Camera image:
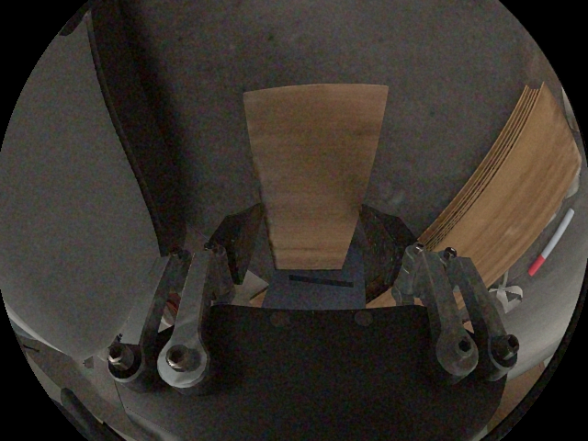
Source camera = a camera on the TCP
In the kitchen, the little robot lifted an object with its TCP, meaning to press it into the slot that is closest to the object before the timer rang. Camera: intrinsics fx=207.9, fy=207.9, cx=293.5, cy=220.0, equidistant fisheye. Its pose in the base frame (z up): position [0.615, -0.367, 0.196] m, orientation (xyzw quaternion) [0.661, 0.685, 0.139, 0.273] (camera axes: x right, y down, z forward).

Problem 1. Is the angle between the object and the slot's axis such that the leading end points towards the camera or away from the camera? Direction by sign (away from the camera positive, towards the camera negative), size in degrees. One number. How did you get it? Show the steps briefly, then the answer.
If it were straight, the object would be seen about 43° from end-on
It's seen about 28° from end-on
Its back end leans 43 - 28 = 15° towards the camera, so its leading end points away from the camera
So: 15
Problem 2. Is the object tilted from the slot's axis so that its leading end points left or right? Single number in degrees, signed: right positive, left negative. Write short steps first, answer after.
Leading end at (307, 269)
50 mm back along its center line: (310, 237)
If it were straight, that would be at (310, 225)
The difference has a component of 1.6 px right
At about 1.31 px/mm, that's 1.6 / 1.31 = 1.2 mm
Its back end leans asin(1.2 / 50) = 1° that way, so its leading end points left
So: -1
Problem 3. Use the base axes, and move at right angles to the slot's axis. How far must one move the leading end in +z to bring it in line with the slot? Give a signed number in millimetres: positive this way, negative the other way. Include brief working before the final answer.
Move right ≈ 13.3 mm, along [0.02, 1.00, -0.05]
Move away from the camera ≈ 0.9 mm, along [0.00, -0.05, -1.00]
z: 13.3 × -0.05 + 0.9 × -1.0 = -1.6 mm
So: -1.6
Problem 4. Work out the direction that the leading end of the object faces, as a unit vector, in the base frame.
[0.97, -0.05, -0.25]
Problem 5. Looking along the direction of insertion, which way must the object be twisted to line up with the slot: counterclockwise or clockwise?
clockwise
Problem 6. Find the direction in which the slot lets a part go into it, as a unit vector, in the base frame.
[1.00, -0.02, 0.00]
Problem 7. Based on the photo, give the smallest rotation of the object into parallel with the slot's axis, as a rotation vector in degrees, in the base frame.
[0, -14, 2]
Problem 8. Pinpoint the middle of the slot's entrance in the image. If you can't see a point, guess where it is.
(320, 281)
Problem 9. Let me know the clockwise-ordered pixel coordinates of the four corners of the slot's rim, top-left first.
(288, 274), (353, 282), (353, 287), (287, 279)
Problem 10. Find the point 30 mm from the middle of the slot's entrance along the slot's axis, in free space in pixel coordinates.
(323, 260)
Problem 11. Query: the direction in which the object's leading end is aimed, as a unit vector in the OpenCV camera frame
[0.02, 0.66, 0.75]
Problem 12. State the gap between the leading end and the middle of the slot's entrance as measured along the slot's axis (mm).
17.5 mm
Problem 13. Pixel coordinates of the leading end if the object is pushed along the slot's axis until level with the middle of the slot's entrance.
(307, 280)
